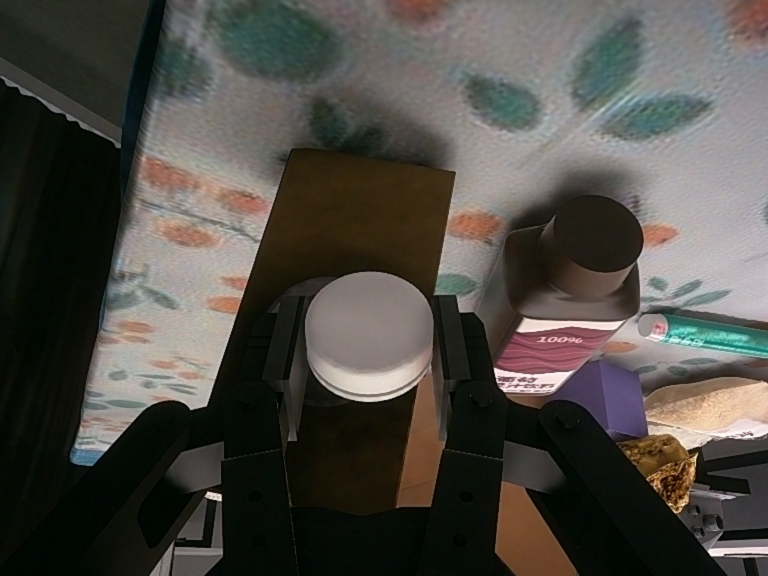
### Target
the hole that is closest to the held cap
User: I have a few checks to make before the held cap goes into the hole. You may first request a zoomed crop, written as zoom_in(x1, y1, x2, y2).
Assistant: zoom_in(190, 186, 580, 576)
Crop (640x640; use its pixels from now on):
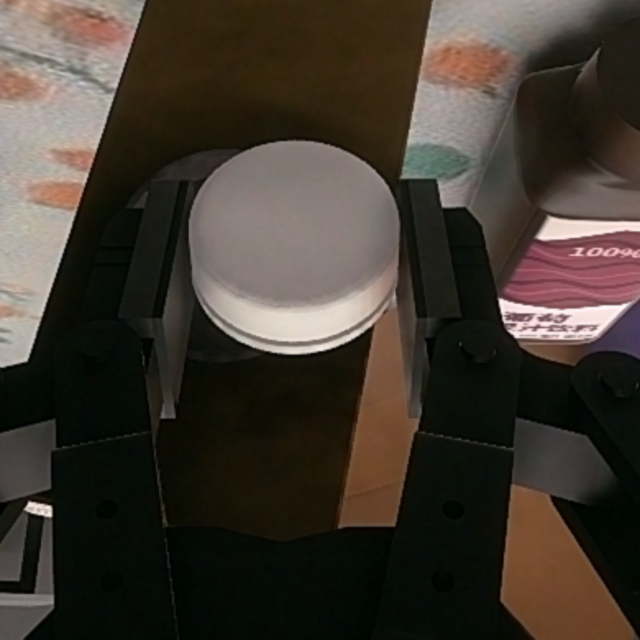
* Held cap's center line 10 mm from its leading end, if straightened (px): (294, 243)

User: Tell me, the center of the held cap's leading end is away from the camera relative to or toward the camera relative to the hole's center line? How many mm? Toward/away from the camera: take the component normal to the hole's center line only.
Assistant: 7.2 mm toward

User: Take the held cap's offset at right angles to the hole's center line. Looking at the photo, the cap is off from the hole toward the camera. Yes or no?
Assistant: Yes

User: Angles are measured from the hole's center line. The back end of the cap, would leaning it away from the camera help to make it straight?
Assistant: No

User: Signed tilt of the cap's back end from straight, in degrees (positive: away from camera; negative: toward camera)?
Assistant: +14°

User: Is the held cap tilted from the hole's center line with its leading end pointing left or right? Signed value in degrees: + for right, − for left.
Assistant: -2

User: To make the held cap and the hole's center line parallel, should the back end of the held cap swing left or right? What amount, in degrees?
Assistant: 2° left
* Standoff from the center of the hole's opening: 7.0 mm
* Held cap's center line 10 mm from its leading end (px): (294, 231)
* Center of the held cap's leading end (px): (295, 263)
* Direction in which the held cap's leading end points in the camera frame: [0.00, 0.64, 0.77]
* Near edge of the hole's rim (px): (236, 352)
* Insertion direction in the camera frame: [-0.01, 0.43, 0.90]

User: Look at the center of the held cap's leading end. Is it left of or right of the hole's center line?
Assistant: Right

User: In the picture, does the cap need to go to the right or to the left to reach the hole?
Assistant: It needs to go to the left.
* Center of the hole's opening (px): (224, 250)
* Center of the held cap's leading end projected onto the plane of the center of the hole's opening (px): (296, 276)
